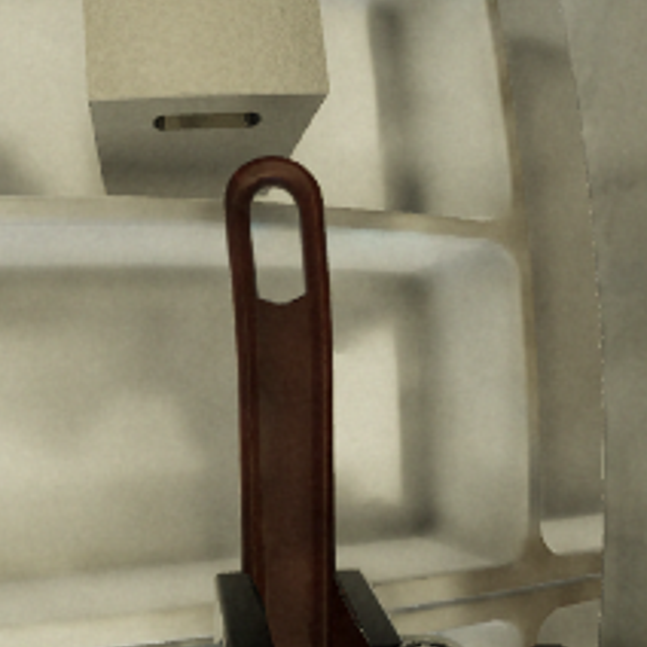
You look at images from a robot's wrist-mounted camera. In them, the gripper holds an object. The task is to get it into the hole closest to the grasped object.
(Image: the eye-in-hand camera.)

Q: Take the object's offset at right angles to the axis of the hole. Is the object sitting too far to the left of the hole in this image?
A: No
